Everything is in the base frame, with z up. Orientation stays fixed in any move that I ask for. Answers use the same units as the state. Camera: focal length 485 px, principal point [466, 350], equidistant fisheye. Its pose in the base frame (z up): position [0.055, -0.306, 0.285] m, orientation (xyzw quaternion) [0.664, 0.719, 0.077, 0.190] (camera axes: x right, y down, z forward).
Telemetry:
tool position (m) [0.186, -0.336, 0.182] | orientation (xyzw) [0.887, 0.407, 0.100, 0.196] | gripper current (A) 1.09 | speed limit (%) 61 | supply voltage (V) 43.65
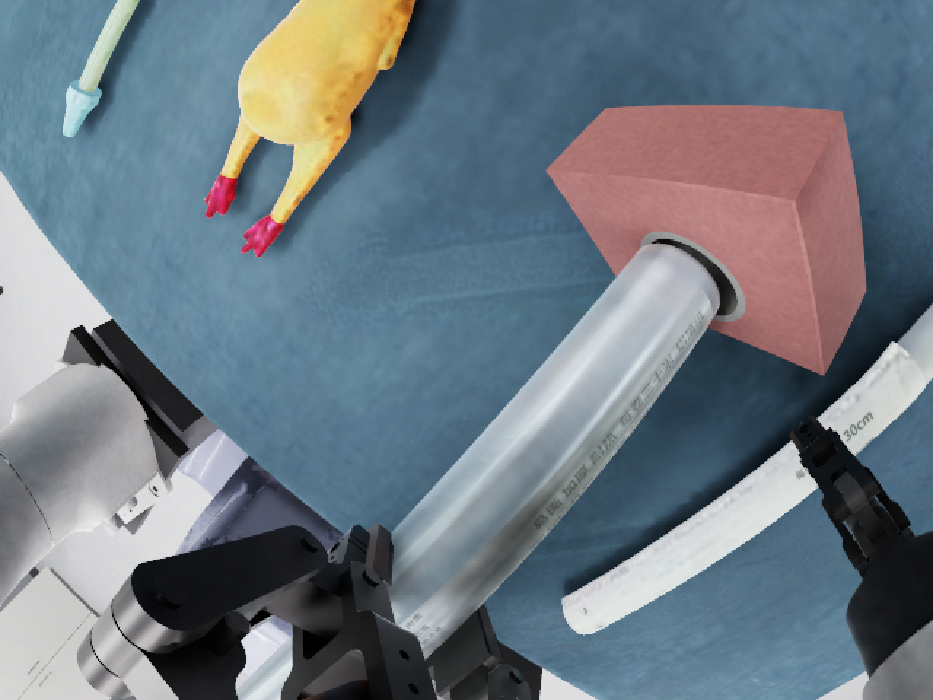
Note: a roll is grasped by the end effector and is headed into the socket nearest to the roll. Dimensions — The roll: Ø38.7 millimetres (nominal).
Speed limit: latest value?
61%
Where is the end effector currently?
[0.186, -0.336, 0.182]
